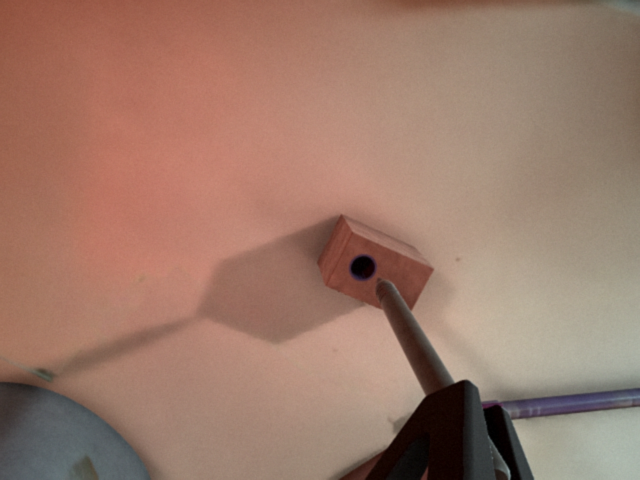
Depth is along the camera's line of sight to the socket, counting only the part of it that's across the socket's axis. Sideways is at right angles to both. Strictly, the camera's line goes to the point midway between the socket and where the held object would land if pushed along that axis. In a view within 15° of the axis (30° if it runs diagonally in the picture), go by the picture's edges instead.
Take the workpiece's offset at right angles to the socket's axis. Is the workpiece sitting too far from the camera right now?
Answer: Yes

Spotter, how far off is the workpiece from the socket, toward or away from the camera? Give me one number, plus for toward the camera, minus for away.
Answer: -4.5 mm

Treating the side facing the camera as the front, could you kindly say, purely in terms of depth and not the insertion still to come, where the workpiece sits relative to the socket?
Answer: Behind it

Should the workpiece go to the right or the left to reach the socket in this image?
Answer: The left

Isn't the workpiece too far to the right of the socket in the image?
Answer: Yes

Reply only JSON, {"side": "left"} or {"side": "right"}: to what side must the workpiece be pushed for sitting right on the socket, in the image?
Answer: {"side": "left"}

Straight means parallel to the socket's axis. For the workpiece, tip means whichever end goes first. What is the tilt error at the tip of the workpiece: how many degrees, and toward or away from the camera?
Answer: 4° away from the camera

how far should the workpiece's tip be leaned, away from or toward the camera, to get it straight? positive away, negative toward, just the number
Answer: -4°

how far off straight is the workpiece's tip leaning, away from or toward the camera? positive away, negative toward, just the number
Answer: +4°
